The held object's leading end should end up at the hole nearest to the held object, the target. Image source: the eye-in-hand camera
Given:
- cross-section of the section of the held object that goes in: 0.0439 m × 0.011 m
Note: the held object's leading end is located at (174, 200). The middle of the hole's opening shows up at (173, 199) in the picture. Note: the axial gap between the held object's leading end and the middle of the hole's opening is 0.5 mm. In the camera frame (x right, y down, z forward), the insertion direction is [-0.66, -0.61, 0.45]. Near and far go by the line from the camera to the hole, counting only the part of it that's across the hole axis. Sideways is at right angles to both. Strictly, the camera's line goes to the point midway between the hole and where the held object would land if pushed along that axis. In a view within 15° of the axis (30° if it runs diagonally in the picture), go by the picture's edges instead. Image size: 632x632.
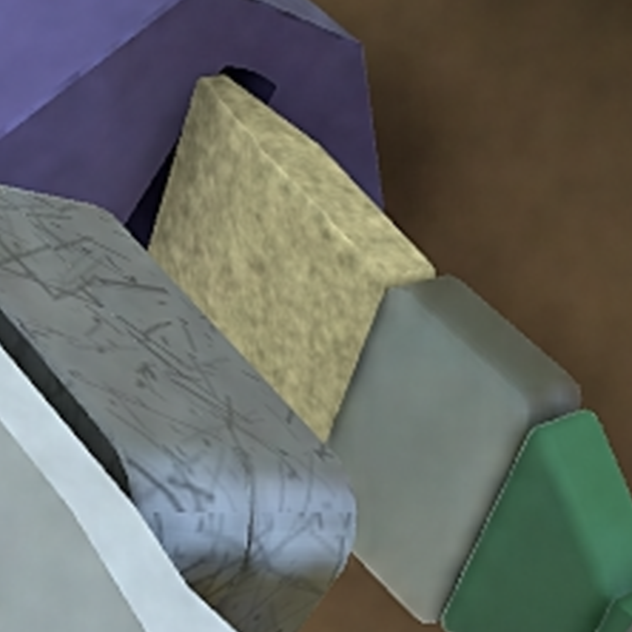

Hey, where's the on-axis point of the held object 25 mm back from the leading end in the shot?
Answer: (276, 297)
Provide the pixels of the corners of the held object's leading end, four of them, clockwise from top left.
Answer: (196, 73), (226, 71), (153, 313), (125, 320)
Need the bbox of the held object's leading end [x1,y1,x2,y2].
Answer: [125, 71, 226, 320]
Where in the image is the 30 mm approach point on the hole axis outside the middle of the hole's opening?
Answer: (295, 319)
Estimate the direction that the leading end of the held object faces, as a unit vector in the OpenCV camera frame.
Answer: [-0.67, -0.59, 0.45]
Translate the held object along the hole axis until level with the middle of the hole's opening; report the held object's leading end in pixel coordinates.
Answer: (172, 198)
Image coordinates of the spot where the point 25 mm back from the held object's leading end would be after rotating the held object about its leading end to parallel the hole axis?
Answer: (274, 299)
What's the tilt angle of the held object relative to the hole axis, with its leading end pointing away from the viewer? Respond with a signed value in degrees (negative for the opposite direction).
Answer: 0.0
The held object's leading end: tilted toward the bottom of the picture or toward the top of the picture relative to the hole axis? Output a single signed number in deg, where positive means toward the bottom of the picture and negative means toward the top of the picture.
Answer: +0.9
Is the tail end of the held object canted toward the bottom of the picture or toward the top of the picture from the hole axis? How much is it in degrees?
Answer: 0.9° up
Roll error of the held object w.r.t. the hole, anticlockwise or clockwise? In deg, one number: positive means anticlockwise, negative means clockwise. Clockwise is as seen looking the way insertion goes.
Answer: +20.2
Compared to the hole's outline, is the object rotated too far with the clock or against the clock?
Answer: against
